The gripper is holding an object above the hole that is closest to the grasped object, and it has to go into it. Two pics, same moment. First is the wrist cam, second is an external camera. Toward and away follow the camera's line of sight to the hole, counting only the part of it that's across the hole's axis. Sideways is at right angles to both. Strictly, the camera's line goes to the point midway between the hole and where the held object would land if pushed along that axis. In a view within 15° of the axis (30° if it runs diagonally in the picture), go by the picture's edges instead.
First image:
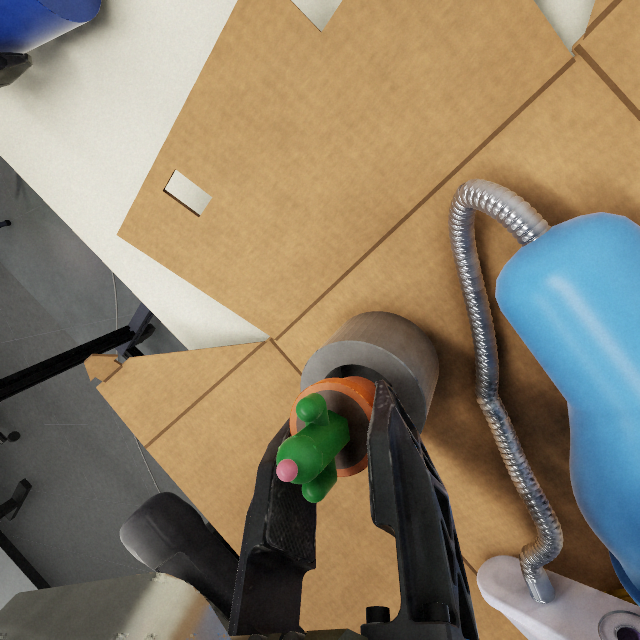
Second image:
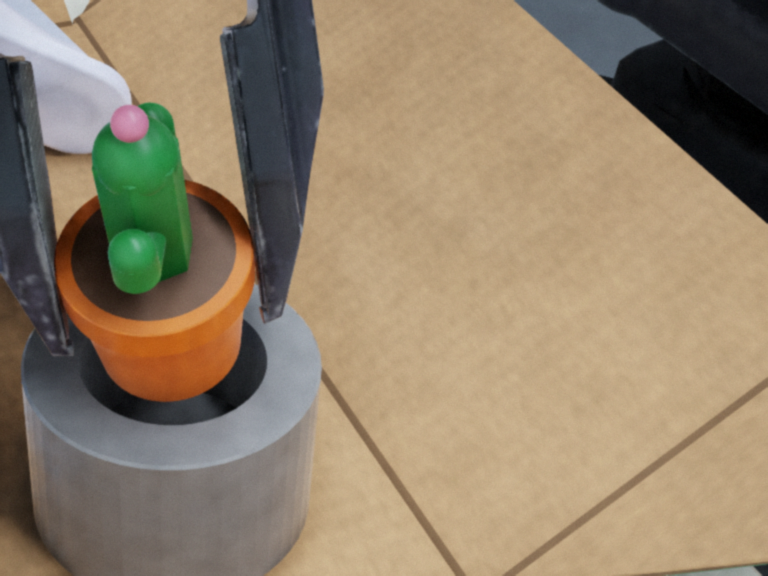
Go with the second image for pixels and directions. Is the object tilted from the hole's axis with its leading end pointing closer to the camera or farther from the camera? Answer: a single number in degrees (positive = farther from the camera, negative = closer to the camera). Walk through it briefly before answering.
If it were straight, the object would be seen about 48° from end-on
It's seen about 34° from end-on
Its rear end leans 48 - 34 = 14° closer to the camera, so its leading end points farther from the camera
So: 14
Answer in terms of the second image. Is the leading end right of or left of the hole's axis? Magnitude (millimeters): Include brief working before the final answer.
Leading end at (170, 341), hole at (173, 358)
Gap along the axis ≈ 4.2 mm
Pushed straight in, it lands at (170, 357)
Its miss has a component of 2.9 px left
Scale that way ≈ 5.18 px/mm
Offset = 2.9 / 5.18 = 0.6 mm
So: 0.6 mm left
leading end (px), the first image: (357, 407)
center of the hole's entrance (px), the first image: (358, 401)
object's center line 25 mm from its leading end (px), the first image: (336, 426)
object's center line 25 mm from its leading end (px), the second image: (156, 266)
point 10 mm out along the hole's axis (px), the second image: (173, 319)
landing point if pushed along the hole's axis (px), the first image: (360, 402)
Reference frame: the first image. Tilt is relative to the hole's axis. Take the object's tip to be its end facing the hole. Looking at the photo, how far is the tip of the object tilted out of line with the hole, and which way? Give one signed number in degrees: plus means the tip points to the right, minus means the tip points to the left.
7°
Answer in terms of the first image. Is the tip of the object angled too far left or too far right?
Too far right
